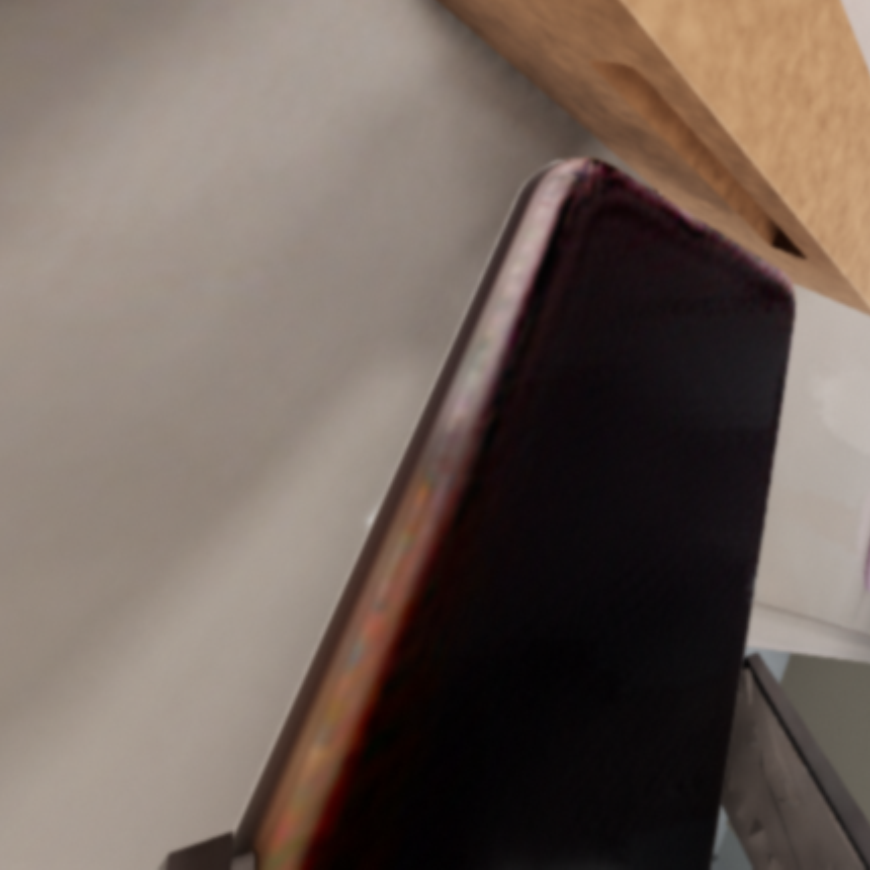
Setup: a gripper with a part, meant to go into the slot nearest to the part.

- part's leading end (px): [699, 225]
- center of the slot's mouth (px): [721, 181]
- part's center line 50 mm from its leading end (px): [619, 535]
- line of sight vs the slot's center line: 76 degrees
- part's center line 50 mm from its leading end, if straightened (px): [551, 498]
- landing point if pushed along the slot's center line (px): [722, 182]

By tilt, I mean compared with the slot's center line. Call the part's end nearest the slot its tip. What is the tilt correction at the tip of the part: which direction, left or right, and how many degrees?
Right, 14°

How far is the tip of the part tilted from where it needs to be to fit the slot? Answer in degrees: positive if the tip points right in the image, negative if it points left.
-14°

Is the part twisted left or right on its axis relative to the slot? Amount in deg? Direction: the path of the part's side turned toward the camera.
left, 6 degrees

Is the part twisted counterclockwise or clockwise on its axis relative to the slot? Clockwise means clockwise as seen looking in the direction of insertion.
counterclockwise

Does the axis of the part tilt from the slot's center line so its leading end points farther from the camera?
yes

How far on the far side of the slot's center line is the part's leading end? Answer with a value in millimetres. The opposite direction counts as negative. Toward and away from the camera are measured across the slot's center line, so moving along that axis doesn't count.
0
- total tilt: 15 degrees
